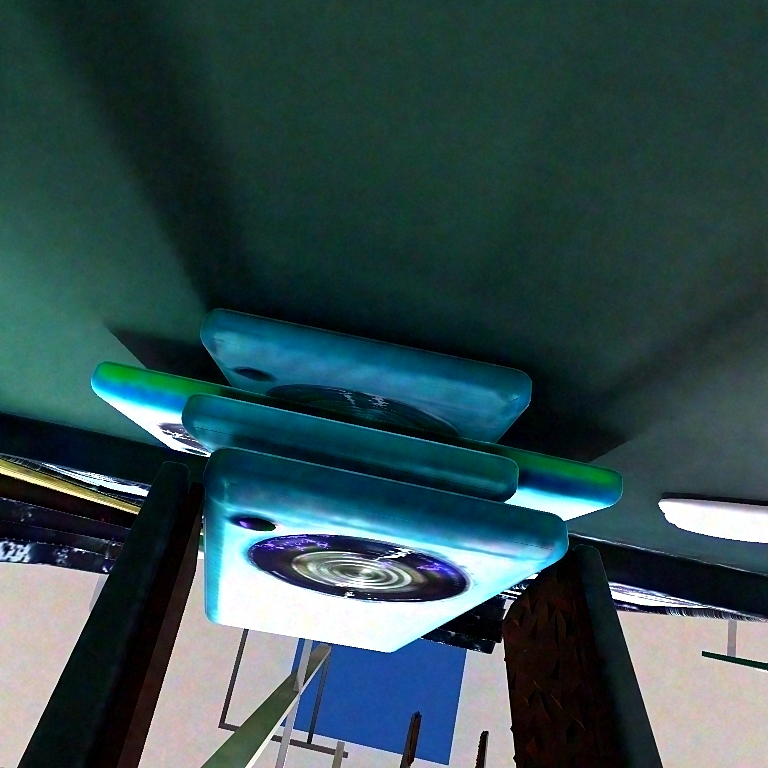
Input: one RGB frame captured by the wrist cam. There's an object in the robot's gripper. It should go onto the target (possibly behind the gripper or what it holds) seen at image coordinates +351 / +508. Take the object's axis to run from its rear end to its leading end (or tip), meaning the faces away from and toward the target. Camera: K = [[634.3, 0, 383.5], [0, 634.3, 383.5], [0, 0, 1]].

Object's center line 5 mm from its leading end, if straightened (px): [333, 592]
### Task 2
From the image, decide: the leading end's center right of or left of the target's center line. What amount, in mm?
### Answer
Right, 0.1 mm
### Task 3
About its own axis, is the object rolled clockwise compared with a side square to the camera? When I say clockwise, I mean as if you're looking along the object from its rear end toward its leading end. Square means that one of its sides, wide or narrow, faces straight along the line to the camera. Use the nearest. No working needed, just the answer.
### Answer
Yes
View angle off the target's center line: 84°
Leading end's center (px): [338, 568]
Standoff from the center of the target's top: 13.9 mm
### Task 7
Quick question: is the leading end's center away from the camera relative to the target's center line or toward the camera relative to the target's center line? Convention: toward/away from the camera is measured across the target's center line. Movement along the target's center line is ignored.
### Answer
Toward
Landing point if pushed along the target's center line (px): [352, 504]
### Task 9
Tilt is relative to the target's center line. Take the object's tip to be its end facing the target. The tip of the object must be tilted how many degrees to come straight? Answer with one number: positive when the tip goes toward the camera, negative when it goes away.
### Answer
+14°
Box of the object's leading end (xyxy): [209, 439, 576, 630]
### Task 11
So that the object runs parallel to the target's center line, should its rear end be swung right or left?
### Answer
Left
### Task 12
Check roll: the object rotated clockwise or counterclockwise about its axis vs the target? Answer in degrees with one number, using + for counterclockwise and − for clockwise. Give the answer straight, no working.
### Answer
-10
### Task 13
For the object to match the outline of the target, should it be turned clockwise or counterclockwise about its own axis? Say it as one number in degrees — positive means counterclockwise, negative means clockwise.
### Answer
10
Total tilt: 15°
